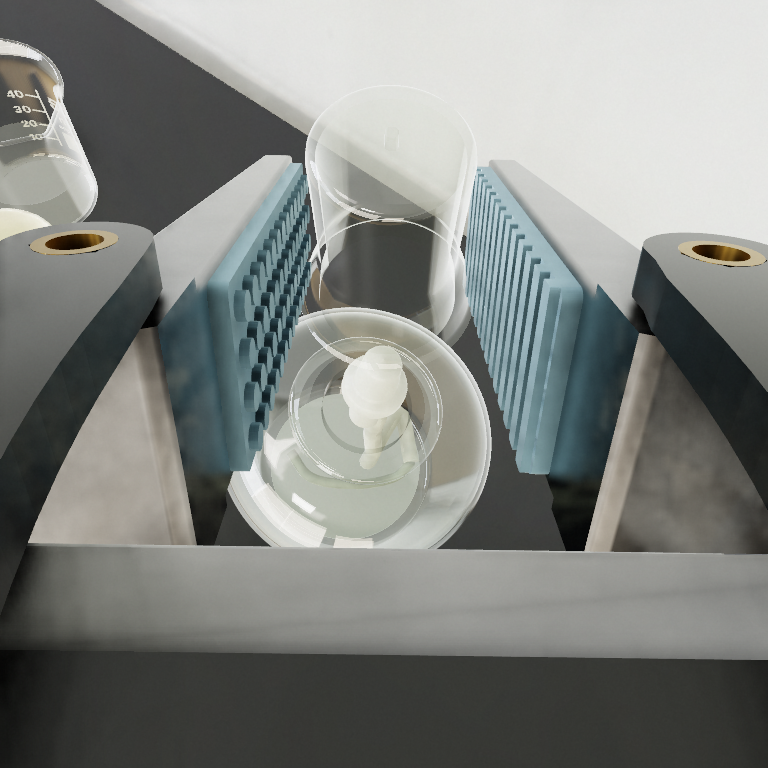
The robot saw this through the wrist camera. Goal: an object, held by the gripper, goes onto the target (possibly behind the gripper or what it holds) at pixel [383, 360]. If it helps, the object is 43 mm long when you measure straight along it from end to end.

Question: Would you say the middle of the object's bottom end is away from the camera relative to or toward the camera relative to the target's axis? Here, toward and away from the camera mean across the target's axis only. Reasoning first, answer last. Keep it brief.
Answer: Leading end at (387, 292), target at (383, 360)
Gap along the axis ≈ 33.1 mm
Pushed straight on, it lands at (367, 359)
Its miss has a component of 4.4 px toward the camera
Scale that way ≈ 3.64 px/mm
Offset = 4.4 / 3.64 = 1.2 mm
So: toward
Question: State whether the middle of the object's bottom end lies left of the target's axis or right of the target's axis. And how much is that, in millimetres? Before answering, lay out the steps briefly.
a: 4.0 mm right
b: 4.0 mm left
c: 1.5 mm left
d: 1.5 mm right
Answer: Leading end at (387, 292), target at (383, 360)
Gap along the axis ≈ 33.1 mm
Pushed straight on, it lands at (367, 359)
Its miss has a component of 16.2 px left
Scale that way ≈ 4.01 px/mm
Offset = 16.2 / 4.01 = 4.0 mm
So: b
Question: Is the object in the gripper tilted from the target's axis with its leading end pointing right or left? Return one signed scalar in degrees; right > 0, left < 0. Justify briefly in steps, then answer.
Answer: Leading end at (387, 292)
30 mm back along its center line: (390, 193)
If it were straight, that would be at (416, 195)
The difference has a component of 25.4 px left
At about 6.49 px/mm, that's 25.4 / 6.49 = 3.9 mm
Its tail end leans asin(3.9 / 30) = 7° that way, so its leading end points right
So: +7
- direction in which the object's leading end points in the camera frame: [-0.01, 0.37, 0.93]
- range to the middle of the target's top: 15.4 cm
